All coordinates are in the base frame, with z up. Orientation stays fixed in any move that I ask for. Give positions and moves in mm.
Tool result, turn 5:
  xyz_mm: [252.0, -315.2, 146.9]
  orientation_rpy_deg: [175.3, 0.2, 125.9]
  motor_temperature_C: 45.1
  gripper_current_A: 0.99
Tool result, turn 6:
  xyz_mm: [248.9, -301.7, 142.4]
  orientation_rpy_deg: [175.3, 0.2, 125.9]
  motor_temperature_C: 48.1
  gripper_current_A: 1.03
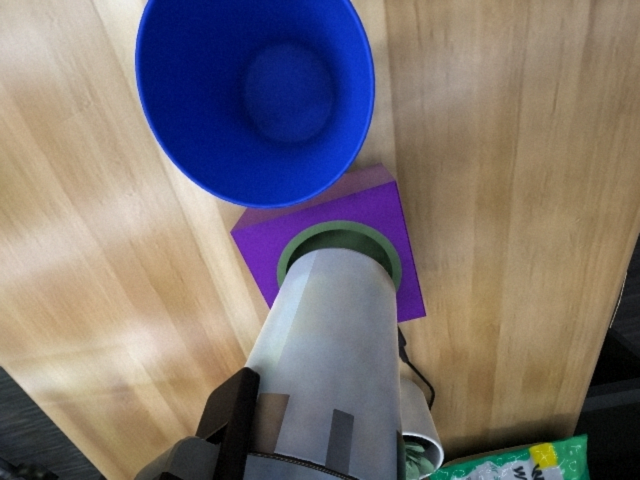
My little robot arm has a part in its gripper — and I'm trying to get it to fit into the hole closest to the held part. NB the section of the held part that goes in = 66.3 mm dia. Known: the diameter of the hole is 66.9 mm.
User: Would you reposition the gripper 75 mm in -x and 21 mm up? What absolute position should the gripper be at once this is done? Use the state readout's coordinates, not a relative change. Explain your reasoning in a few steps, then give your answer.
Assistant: Now at [248.9, -301.7, 142.4]
Move by [-75.0, 0.0, 21.0]
x: 248.9 - 75.0 = 173.9
y: -301.7 + 0.0 = -301.7
z: 142.4 + 21.0 = 163.4
Answer: [173.9, -301.7, 163.4]
